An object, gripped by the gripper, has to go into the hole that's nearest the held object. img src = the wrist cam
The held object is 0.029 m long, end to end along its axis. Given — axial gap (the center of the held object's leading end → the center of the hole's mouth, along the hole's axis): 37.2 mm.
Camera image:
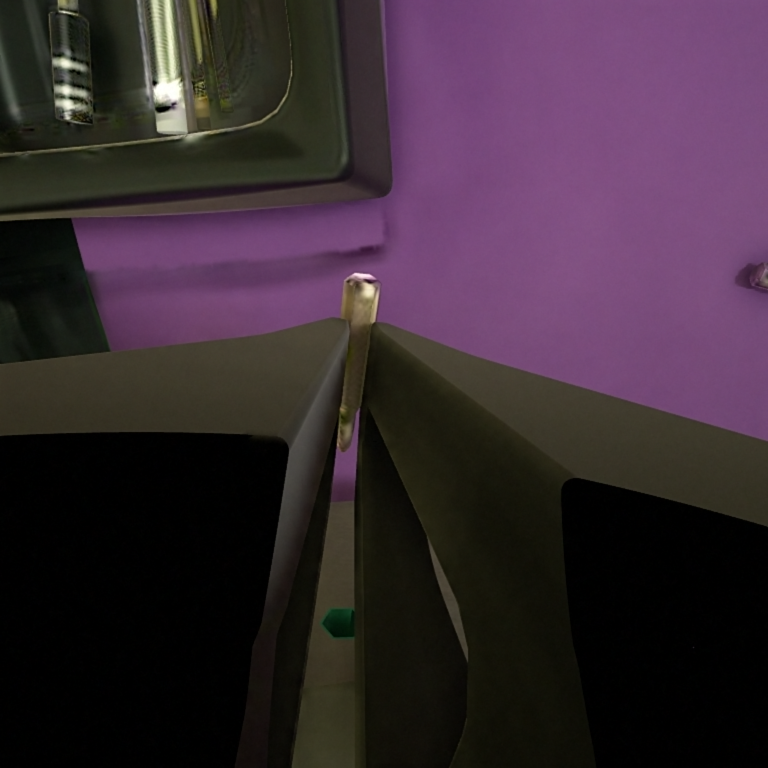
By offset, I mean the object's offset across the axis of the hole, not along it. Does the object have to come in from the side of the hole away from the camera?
No
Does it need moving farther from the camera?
Yes.
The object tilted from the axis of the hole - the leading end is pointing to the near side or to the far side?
Far side
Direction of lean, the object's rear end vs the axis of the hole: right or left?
Right
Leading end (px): [342, 449]
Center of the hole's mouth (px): [343, 622]
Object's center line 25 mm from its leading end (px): [359, 308]
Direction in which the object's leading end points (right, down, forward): [-0.13, 0.84, 0.53]
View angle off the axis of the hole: 48°
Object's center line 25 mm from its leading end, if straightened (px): [356, 295]
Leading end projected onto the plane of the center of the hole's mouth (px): [326, 633]
